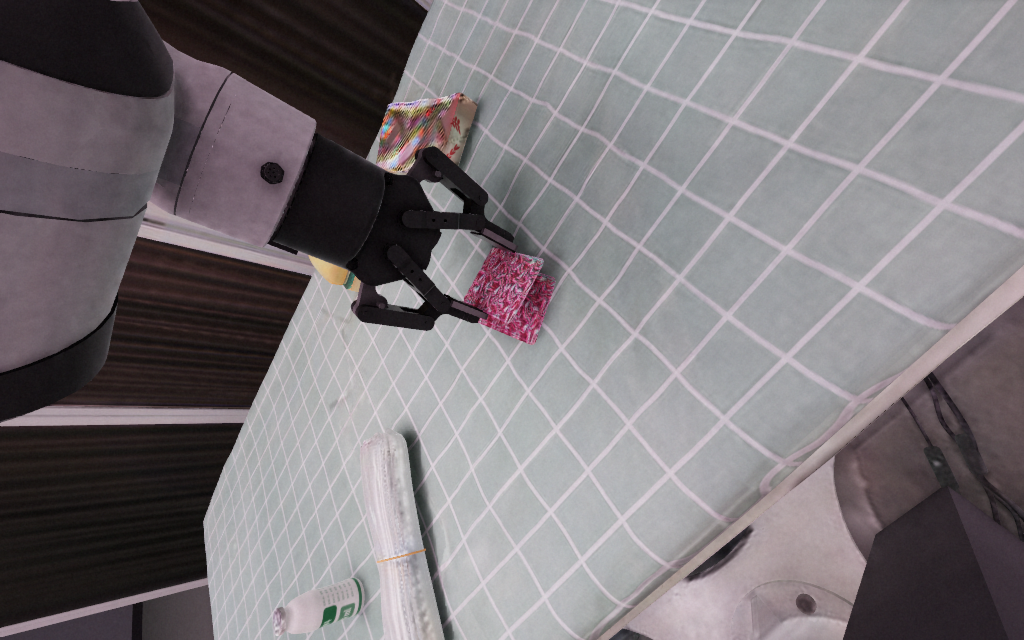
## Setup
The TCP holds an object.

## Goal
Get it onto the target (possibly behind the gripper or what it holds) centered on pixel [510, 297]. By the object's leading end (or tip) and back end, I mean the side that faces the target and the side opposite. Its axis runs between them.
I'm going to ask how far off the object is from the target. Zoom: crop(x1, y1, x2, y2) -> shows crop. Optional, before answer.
crop(430, 190, 620, 380)
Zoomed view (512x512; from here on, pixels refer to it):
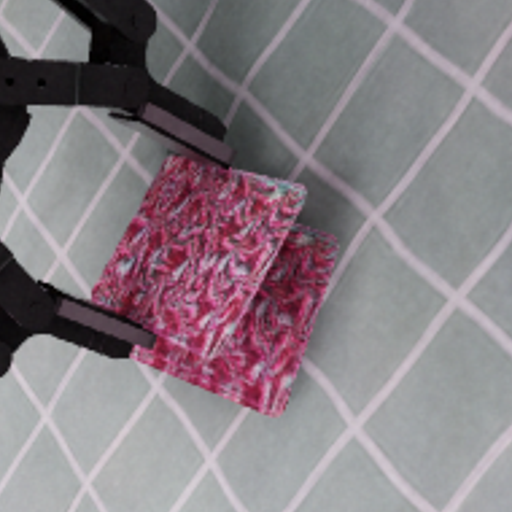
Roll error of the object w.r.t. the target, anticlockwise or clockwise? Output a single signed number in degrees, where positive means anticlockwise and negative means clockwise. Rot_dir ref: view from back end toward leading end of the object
0
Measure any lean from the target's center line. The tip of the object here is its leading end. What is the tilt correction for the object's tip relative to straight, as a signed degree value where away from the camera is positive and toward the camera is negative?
+11°
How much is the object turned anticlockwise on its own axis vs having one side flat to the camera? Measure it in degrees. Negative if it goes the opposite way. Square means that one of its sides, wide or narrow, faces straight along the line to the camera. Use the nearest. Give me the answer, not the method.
+5
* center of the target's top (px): [215, 289]
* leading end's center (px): [173, 278]
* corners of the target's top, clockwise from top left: [160, 177], [342, 237], [279, 418], [109, 333]
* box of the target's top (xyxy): [109, 177, 342, 418]
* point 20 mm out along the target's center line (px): [171, 277]
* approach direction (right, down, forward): [0.68, 0.15, 0.72]
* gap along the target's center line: 19.4 mm
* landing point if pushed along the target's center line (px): [216, 290]
